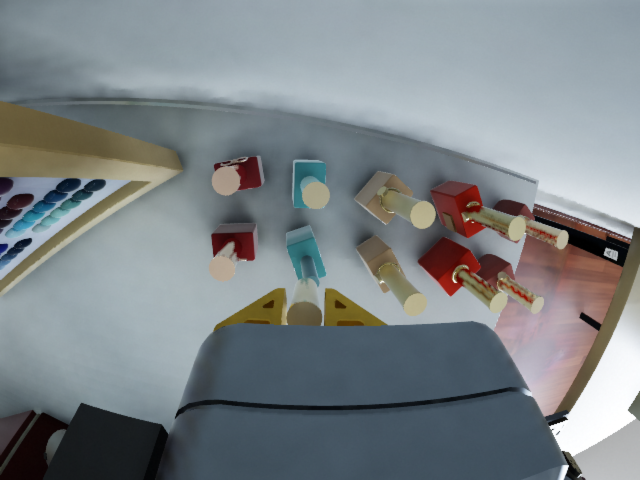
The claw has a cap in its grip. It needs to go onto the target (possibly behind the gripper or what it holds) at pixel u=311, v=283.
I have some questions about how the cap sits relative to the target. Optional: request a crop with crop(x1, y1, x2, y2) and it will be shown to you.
crop(240, 240, 340, 340)
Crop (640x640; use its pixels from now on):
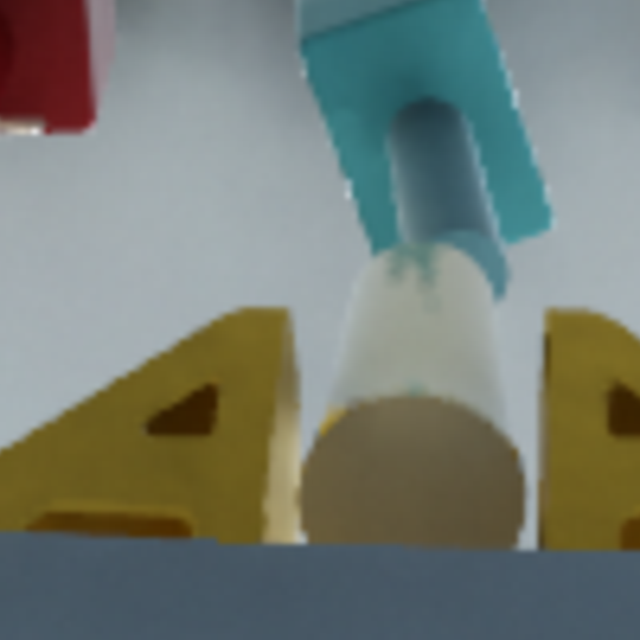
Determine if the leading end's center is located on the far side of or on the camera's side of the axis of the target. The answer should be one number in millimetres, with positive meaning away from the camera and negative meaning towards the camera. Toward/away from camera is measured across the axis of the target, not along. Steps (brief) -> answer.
Leading end at x=422, y=311, target at x=458, y=277
Gap along the axis ≈ 12.3 mm
Pushed straight on, it lands at x=412, y=255
Its miss has a component of 30.0 px towards the camera
Scale that way ≈ 10.05 px/mm
Offset = 30.0 / 10.05 = 3.0 mm
=> -3.0
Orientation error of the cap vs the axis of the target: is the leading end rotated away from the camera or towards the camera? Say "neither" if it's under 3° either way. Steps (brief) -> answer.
If it were straight, the cap would be seen about 25° from end-on
It's seen about 16° from end-on
Its tail end leans 25 - 16 = 9° towards the camera, so its leading end points away from the camera
=> away
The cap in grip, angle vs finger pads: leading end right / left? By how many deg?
0°
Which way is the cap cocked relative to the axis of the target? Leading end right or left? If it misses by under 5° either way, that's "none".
none
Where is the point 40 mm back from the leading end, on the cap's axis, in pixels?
x=413, y=476
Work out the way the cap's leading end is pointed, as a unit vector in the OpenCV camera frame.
[-0.03, -0.12, 0.99]
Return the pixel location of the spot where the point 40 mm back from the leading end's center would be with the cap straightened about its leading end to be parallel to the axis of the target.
x=464, y=557
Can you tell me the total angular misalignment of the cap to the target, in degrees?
10°
